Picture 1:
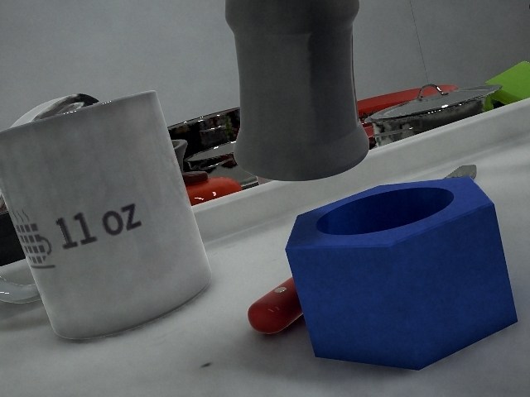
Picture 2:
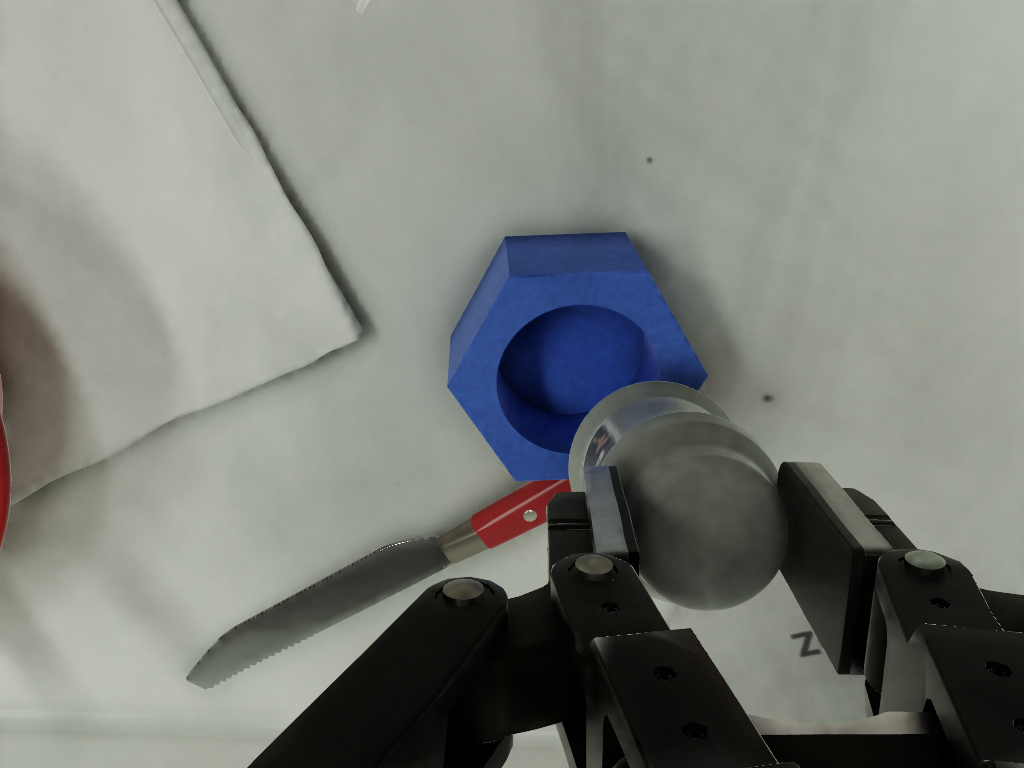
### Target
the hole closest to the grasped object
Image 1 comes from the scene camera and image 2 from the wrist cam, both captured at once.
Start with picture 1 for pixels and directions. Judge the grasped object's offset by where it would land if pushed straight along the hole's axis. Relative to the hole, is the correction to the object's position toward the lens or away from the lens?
Toward the lens
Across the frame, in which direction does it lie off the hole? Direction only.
left
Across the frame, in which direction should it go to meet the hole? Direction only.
right
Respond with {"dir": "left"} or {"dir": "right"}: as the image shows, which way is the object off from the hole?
{"dir": "left"}
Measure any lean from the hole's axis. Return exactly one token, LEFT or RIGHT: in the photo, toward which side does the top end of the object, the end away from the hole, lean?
RIGHT
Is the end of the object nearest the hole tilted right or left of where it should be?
left
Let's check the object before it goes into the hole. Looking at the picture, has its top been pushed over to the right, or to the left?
Right
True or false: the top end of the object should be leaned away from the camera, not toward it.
True
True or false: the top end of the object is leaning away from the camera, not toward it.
False
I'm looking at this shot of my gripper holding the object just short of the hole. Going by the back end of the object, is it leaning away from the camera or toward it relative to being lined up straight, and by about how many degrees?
Toward the camera, 17°
